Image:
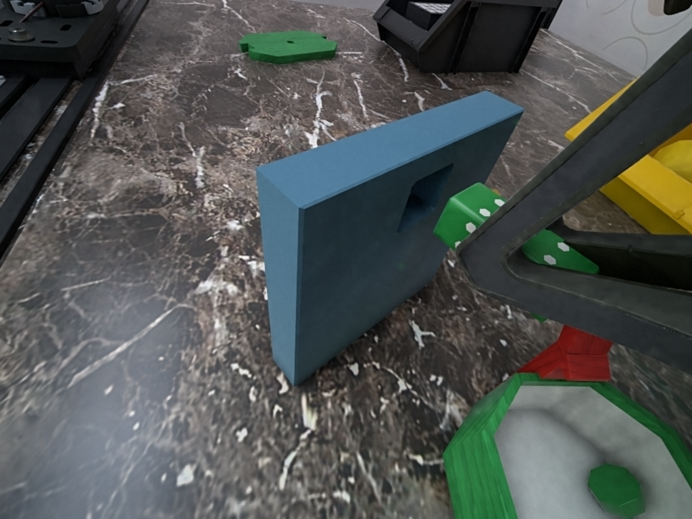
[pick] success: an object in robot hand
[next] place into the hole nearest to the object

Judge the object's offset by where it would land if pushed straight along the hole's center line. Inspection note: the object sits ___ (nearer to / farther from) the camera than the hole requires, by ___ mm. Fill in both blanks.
Nearer to, 1.5 mm
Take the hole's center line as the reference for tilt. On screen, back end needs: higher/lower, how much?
Higher, 2°
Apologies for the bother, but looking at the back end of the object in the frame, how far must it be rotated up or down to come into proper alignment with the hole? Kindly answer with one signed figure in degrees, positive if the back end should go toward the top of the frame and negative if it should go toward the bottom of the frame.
+2°
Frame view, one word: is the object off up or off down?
up
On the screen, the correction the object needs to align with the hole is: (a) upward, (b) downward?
(b) downward
